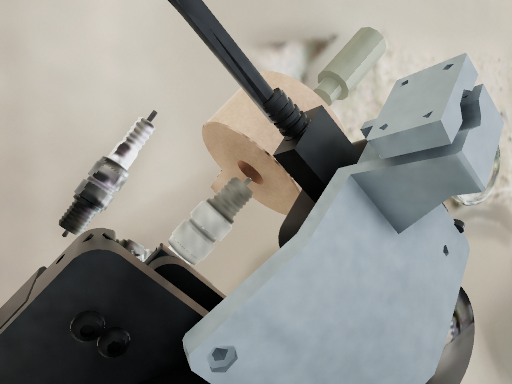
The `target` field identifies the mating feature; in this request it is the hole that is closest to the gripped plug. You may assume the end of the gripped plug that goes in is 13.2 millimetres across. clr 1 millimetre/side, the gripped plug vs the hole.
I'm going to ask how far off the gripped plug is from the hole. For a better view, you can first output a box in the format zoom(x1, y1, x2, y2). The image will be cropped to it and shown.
zoom(180, 140, 320, 280)
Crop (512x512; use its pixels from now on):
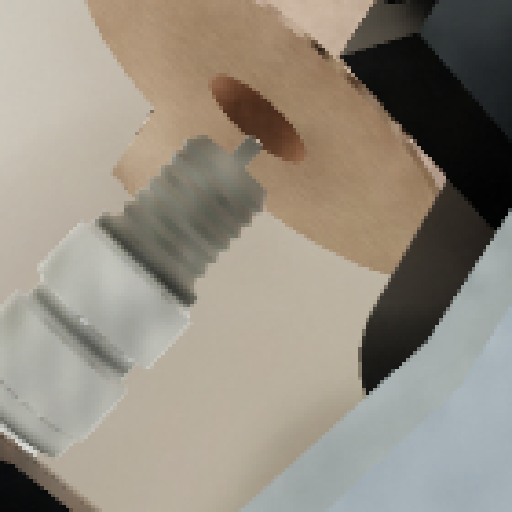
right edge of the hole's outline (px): [304, 161]
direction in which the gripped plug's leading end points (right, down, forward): [0.67, -0.74, 0.07]
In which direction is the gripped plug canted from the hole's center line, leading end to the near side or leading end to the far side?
near side
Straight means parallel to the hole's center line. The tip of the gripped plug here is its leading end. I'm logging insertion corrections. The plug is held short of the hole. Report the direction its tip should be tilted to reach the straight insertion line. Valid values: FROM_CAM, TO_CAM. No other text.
FROM_CAM
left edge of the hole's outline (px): [210, 77]
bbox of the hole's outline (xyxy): [209, 74, 306, 162]
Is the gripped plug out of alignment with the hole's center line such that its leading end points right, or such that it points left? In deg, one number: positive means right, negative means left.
1
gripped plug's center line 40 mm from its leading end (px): [36, 379]
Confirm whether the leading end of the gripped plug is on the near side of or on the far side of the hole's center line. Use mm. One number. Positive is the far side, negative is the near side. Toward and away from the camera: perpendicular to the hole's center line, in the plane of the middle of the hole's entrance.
1.8
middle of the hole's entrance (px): [257, 119]
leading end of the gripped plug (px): [258, 138]
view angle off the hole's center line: 71°
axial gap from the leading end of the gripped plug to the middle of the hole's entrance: 1.2 mm
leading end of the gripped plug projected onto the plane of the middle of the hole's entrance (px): [264, 132]
